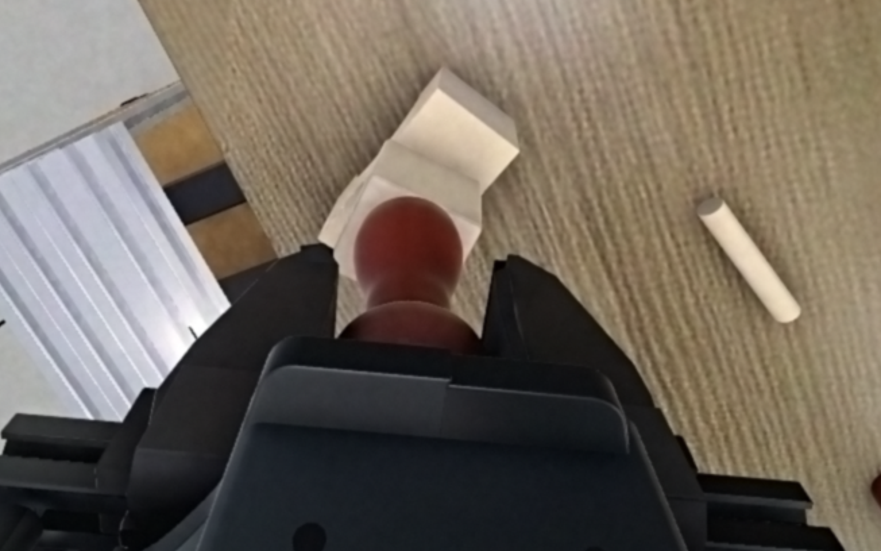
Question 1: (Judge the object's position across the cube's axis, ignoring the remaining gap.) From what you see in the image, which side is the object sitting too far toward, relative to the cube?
The right
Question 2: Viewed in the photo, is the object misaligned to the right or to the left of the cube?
Right
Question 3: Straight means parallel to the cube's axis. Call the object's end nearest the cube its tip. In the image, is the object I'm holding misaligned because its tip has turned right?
No
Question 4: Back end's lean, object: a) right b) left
a
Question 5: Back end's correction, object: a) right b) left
b
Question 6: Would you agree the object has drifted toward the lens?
Yes
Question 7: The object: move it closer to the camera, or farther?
Farther
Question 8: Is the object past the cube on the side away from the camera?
No
